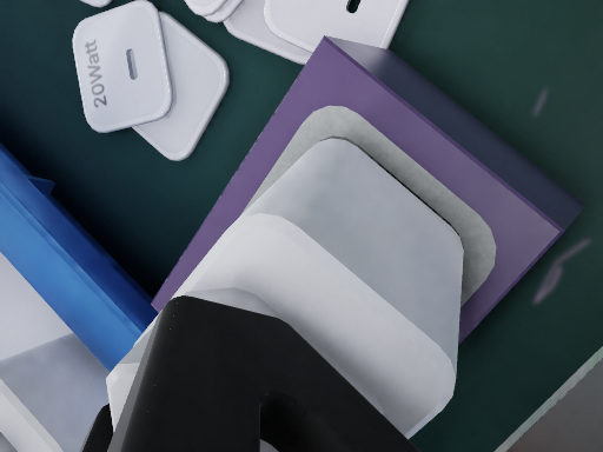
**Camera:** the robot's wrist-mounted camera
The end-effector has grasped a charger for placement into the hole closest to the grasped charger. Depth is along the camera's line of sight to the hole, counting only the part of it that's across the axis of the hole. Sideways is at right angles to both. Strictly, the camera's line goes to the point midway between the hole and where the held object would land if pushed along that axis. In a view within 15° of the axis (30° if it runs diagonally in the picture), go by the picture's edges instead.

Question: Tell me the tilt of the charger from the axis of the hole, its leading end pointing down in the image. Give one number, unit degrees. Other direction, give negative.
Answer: -14

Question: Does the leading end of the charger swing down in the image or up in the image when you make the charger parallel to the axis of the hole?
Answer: Down

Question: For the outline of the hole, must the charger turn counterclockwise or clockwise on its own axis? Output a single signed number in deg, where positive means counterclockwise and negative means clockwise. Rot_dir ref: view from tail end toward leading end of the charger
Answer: 5

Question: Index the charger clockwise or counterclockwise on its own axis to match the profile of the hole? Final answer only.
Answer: Counterclockwise

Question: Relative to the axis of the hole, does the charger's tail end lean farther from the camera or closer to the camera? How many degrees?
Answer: 7° closer

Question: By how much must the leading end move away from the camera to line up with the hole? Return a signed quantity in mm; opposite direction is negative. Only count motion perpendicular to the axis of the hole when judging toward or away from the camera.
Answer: 2.3

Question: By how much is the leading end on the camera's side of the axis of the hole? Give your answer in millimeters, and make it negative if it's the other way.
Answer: 2.3

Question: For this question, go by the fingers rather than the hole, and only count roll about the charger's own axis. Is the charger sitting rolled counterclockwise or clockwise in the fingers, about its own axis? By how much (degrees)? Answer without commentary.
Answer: 6° clockwise
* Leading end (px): (344, 251)
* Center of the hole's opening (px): (346, 254)
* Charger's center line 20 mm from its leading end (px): (321, 298)
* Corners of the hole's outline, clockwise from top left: (330, 121), (479, 247), (361, 382), (235, 259)
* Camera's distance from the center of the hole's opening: 13.1 cm
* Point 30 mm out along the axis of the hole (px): (266, 290)
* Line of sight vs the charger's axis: 23°
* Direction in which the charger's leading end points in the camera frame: [0.23, -0.32, 0.92]
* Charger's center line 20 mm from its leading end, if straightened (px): (292, 275)
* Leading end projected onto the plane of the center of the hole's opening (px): (355, 247)
